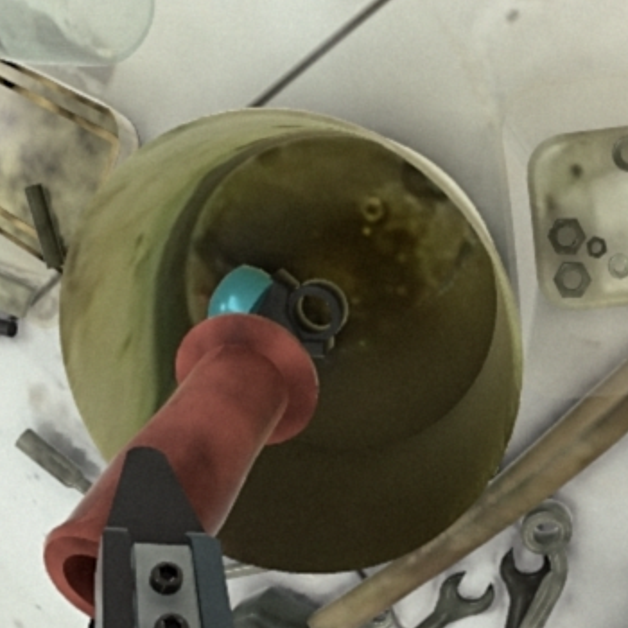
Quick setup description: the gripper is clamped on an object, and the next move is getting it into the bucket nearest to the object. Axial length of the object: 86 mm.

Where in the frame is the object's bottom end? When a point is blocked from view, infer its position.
[247, 378]
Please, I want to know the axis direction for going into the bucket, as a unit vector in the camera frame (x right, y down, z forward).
[0.43, -0.17, 0.89]
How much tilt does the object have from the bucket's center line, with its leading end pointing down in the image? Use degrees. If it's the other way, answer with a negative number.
-8
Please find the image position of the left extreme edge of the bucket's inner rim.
[61, 329]
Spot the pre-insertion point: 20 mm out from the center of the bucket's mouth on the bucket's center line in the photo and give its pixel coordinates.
[239, 388]
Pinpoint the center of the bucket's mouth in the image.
[264, 365]
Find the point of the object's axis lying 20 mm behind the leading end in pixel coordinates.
[222, 414]
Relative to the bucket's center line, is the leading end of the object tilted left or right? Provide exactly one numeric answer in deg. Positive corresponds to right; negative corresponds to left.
-3
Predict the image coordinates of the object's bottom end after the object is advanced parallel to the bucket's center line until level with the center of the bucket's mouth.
[276, 351]
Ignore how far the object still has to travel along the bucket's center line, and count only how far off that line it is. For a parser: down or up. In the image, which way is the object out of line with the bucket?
up
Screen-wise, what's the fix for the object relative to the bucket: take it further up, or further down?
Take it further down on the screen.
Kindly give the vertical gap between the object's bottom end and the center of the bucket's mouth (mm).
23.7 mm
